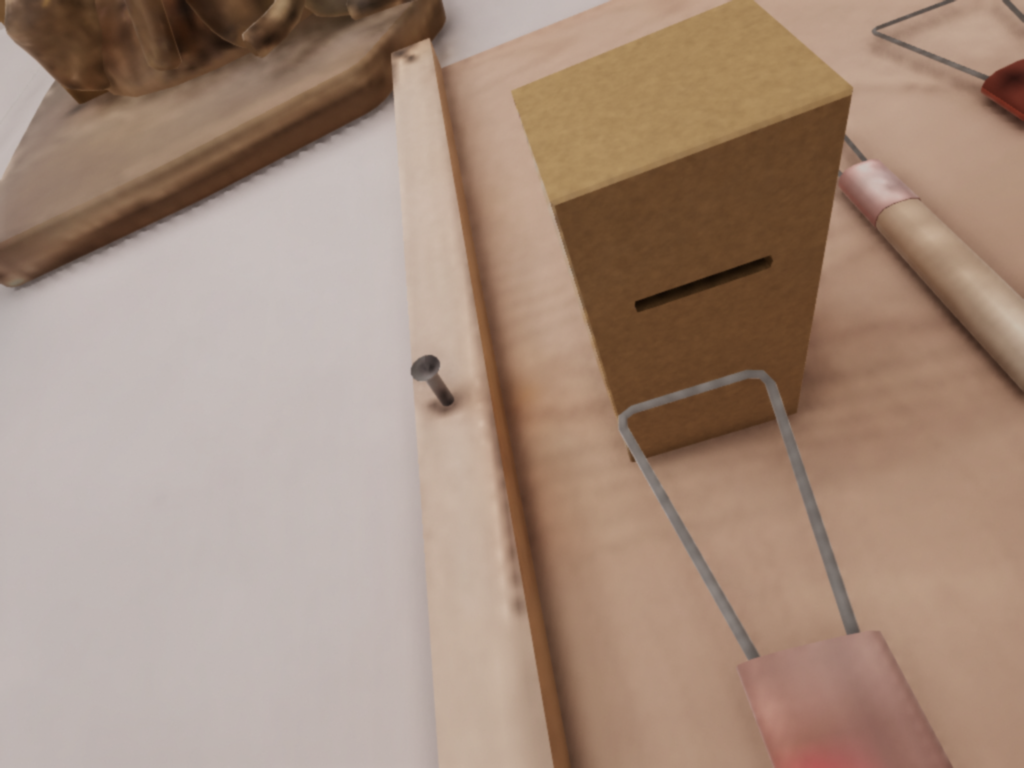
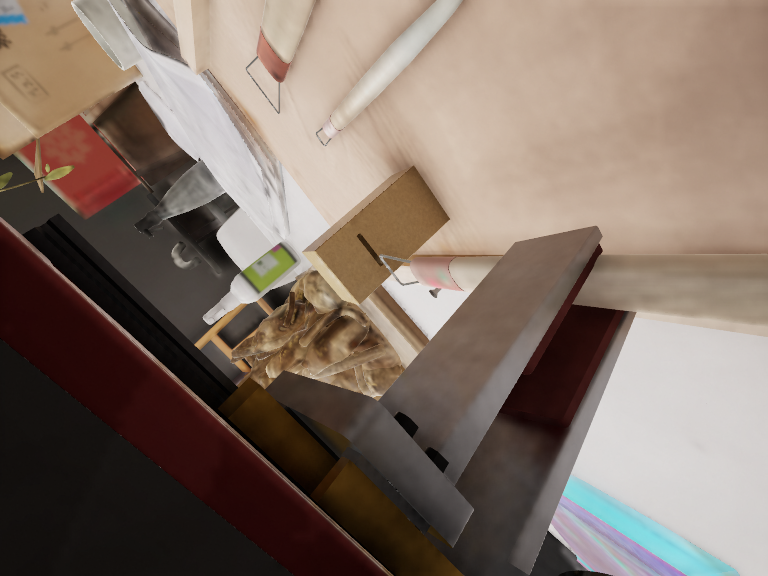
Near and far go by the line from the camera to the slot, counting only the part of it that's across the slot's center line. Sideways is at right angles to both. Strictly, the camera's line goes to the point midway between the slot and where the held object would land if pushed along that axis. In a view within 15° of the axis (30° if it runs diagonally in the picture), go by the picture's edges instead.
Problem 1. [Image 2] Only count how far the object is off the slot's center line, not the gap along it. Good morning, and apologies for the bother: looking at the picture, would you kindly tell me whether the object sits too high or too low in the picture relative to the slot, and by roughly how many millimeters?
Too low, by 11.1 mm
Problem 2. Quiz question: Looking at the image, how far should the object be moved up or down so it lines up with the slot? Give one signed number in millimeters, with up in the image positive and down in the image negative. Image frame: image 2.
+11.1 mm
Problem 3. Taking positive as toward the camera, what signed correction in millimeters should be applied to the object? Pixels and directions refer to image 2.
+2.8 mm
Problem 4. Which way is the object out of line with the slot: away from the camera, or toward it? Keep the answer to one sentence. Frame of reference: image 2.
It is out of line away from the camera.
